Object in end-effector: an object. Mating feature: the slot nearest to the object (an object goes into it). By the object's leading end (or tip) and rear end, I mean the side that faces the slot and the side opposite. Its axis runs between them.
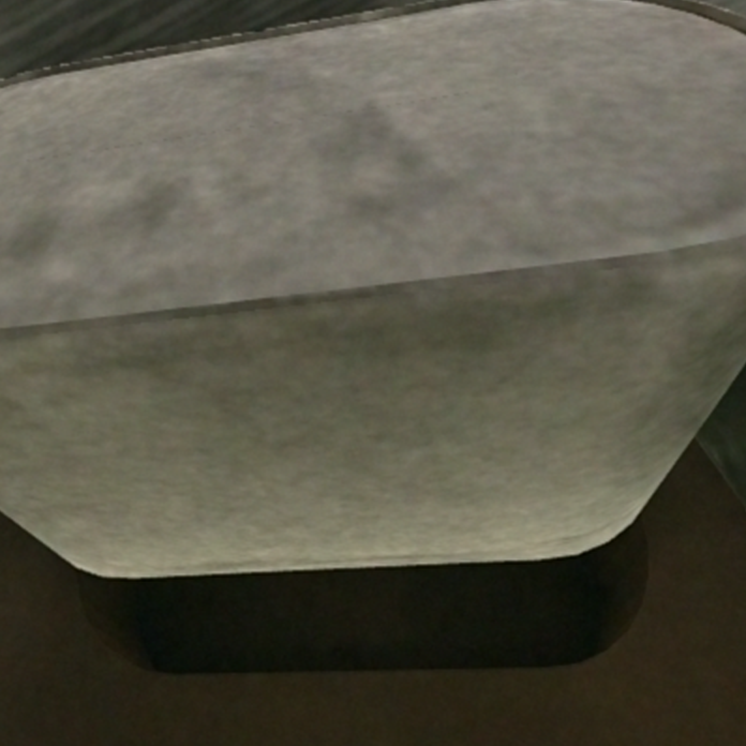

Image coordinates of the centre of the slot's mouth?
[336, 498]
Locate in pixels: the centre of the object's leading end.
[315, 412]
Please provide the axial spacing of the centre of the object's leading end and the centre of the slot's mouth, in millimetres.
18.1
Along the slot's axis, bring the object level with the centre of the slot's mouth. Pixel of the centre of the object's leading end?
[330, 474]
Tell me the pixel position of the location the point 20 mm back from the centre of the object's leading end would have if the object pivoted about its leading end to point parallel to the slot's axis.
[291, 313]
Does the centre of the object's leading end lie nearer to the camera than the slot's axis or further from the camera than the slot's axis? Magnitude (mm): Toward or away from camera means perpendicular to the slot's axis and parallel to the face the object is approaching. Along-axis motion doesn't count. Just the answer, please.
3.2 mm further
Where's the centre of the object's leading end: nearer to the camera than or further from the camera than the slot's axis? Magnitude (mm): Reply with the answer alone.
3.2 mm further
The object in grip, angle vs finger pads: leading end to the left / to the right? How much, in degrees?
0°
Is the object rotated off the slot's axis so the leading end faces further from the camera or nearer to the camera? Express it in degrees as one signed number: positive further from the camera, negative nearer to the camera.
0
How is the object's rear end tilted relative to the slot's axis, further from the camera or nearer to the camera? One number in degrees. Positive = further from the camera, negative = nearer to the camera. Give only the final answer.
0
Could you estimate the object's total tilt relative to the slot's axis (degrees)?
1
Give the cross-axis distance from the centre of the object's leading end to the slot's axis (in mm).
3.2
